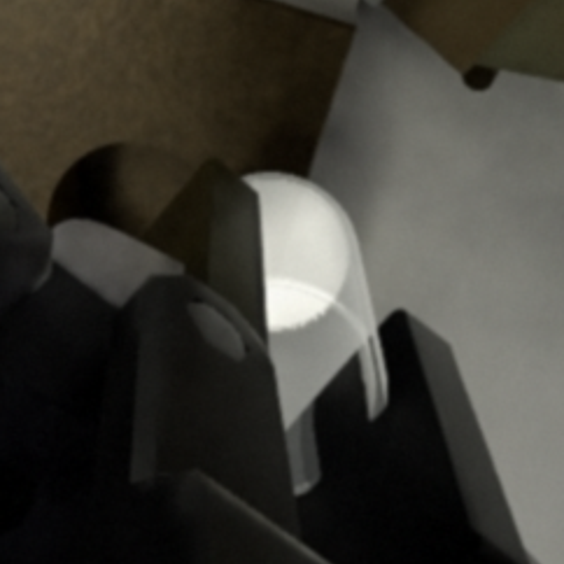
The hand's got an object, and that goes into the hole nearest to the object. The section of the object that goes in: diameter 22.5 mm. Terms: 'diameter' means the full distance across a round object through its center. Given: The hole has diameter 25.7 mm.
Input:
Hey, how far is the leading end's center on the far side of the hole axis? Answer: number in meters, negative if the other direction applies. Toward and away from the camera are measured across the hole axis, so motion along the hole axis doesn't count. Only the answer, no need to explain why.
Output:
-0.0075

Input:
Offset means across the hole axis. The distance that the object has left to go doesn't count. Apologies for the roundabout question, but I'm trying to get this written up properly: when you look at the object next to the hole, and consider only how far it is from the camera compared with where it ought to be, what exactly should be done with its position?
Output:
Move it farther from the camera

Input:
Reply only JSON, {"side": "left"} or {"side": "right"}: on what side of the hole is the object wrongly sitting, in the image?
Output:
{"side": "right"}

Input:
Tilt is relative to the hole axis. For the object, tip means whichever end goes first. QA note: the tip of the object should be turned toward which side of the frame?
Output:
Right

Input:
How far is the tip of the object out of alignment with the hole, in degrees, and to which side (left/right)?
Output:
3 degrees, left
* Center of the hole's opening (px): (136, 230)
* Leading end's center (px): (271, 253)
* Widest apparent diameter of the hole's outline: 185 px
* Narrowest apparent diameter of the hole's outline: 174 px
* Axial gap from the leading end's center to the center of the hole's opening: 0.0102 m
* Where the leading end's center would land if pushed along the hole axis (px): (276, 222)
